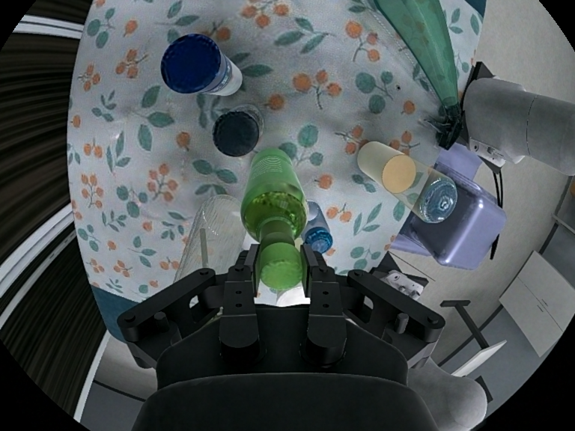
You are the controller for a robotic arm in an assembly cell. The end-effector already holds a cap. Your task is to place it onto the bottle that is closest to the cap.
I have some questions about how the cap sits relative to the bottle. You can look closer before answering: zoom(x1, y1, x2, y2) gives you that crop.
zoom(230, 200, 330, 300)
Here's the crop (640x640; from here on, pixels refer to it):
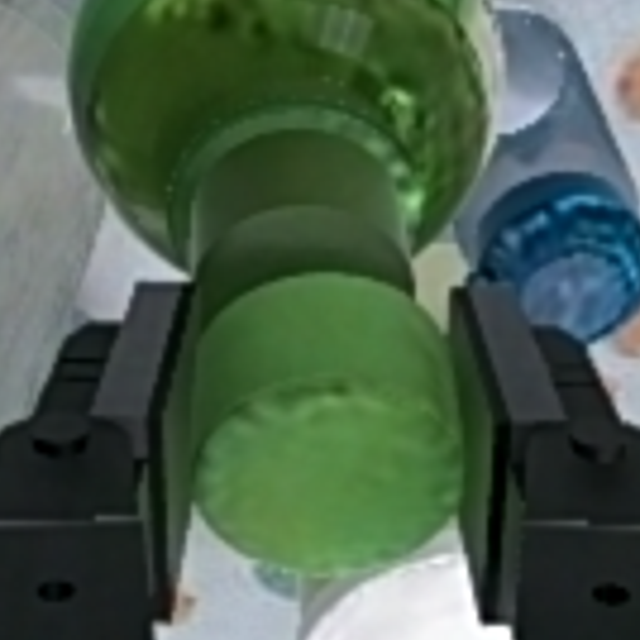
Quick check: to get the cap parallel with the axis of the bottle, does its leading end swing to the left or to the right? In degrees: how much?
1° left
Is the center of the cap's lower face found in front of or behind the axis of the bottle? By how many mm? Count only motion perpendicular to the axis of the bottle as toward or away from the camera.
5 mm behind
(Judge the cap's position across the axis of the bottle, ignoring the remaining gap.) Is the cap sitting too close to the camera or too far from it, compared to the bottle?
Too far
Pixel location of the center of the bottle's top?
x=302, y=301
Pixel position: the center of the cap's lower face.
x=322, y=376
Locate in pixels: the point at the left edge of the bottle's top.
x=188, y=310
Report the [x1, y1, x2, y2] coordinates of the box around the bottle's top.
[188, 205, 415, 388]
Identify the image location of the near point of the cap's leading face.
x=314, y=272
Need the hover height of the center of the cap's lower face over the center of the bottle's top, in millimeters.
8
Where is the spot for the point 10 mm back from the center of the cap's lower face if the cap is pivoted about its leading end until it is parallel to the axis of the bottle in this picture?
x=327, y=436
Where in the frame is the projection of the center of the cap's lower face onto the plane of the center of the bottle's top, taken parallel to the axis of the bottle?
x=318, y=332
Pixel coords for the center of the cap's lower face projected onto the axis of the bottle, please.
x=305, y=344
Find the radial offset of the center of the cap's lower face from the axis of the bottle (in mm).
5
